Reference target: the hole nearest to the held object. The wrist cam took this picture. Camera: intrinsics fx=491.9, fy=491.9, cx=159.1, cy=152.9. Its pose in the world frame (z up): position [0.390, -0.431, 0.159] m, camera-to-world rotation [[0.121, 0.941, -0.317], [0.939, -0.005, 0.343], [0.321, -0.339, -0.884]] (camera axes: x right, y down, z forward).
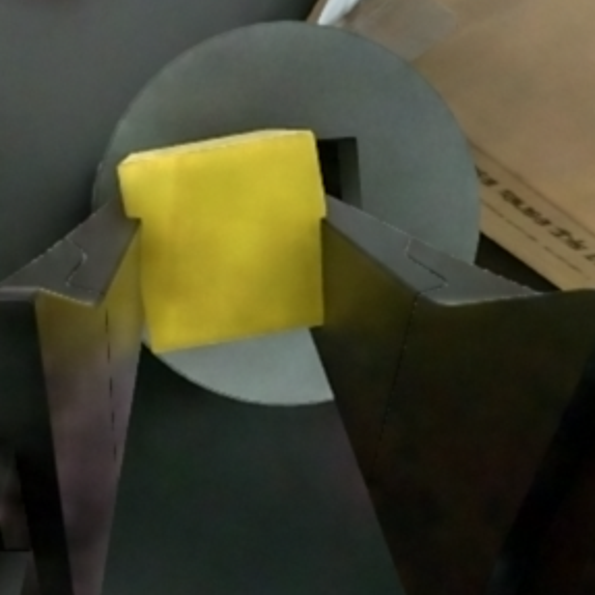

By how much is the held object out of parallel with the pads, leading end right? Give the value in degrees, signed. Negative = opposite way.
0
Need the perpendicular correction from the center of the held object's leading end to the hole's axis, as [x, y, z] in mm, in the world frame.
[3.9, 18.1, 5.6]
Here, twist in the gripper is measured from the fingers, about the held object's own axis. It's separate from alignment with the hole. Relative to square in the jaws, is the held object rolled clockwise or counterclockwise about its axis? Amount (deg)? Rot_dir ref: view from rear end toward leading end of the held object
10° counterclockwise
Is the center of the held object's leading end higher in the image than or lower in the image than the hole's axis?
higher
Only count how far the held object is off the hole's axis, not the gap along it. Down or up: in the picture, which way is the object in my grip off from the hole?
up
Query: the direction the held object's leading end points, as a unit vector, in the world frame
[-0.37, 0.35, -0.86]
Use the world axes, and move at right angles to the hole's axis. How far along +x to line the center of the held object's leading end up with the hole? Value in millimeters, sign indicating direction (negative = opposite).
3.9
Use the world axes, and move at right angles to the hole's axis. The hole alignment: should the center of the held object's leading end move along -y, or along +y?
+y
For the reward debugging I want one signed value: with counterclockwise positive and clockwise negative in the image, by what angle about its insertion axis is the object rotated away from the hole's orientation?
5°
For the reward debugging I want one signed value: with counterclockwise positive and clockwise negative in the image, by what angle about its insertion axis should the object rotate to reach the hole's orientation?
-5°
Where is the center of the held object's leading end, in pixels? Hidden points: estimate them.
[211, 210]
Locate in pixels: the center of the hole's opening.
[287, 216]
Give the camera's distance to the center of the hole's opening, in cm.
12.8 cm
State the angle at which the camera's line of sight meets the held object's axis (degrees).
11
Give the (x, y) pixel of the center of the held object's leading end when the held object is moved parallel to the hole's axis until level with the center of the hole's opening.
[210, 209]
